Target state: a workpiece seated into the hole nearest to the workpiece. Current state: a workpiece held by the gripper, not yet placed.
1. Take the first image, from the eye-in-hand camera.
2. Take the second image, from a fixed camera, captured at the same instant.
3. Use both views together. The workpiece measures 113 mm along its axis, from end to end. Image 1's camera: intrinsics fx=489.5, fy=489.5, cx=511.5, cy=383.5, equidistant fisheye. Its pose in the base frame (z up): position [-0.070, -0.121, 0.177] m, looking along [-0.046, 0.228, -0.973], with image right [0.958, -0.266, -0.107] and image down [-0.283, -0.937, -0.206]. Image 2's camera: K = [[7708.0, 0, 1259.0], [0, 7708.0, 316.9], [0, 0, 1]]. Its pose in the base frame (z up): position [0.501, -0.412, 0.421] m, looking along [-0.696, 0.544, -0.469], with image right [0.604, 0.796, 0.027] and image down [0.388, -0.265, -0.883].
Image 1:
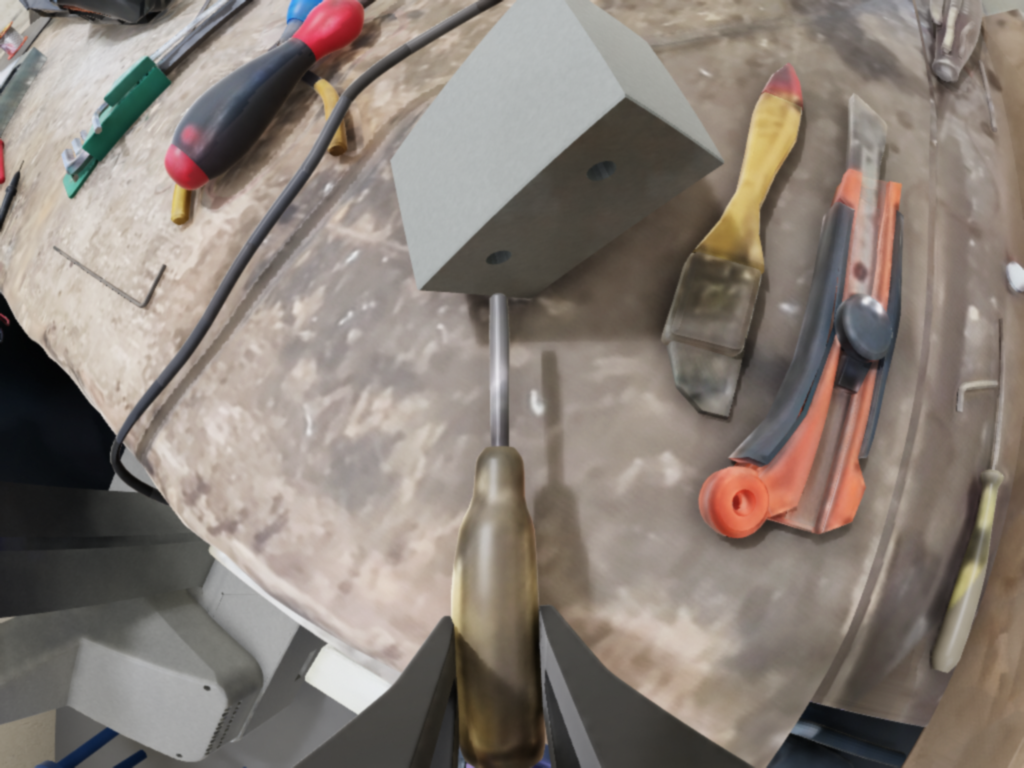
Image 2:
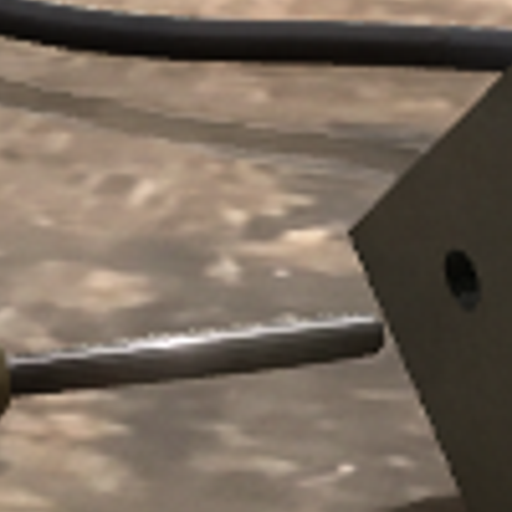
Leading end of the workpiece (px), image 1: x=498, y=295
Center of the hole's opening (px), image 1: x=498, y=257
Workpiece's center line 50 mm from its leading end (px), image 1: x=503, y=502
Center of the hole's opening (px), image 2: x=462, y=279
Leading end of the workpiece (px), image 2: x=381, y=332
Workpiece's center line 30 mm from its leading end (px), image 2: x=81, y=370
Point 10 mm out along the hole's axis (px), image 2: x=374, y=306
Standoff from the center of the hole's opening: 7.7 mm
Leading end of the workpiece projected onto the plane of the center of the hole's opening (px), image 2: x=448, y=311
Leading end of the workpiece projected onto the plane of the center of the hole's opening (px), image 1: x=490, y=269

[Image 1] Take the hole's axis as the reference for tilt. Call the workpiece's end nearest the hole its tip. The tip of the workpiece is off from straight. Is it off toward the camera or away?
away

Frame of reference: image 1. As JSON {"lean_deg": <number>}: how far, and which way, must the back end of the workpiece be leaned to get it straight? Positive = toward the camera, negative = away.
{"lean_deg": -3}

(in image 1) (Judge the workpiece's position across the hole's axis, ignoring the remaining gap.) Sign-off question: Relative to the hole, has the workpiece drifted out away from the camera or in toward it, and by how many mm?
Out away from the camera, 4.7 mm

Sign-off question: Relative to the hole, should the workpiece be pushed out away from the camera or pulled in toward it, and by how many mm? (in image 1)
In toward the camera, 4.7 mm

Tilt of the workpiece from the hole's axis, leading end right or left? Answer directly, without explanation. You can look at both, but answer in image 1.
Right

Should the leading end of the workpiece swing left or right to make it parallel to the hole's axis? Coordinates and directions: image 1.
Left

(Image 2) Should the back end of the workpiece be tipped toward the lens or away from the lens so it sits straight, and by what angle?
Toward the lens, 10°

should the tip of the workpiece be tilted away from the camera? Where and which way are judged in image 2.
yes
